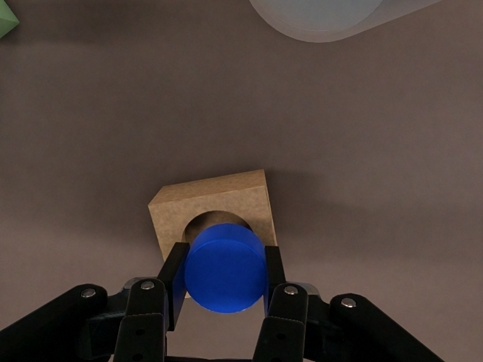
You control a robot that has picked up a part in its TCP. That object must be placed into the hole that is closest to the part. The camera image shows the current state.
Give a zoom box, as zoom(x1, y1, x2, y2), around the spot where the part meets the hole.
zoom(160, 150, 350, 340)
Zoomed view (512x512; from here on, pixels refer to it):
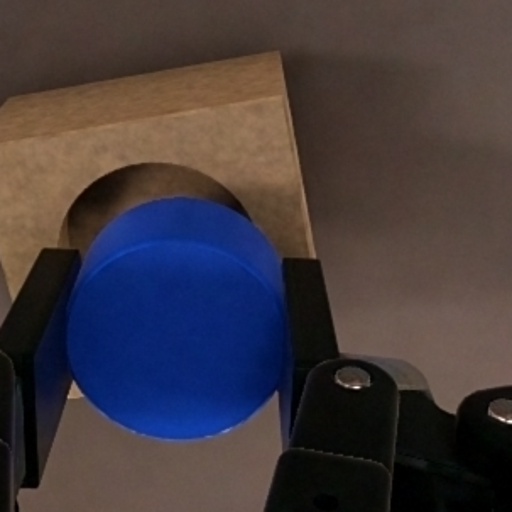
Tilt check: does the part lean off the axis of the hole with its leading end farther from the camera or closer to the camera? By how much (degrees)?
Farther, 2°
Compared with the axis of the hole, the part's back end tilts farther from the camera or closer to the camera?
Closer
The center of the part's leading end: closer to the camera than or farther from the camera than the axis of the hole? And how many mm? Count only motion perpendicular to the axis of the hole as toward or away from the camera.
Farther, 2.1 mm
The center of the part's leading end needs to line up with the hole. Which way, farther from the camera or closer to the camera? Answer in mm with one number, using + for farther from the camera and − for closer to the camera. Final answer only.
-2.1
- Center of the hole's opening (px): [158, 256]
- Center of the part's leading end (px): [182, 294]
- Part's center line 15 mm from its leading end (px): [176, 338]
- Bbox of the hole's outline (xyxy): [57, 162, 260, 345]
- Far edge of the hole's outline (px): [144, 344]
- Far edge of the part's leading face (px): [167, 385]
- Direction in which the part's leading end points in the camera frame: [0.03, -0.26, 0.97]
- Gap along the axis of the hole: 8.6 mm
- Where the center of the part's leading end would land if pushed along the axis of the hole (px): [185, 271]
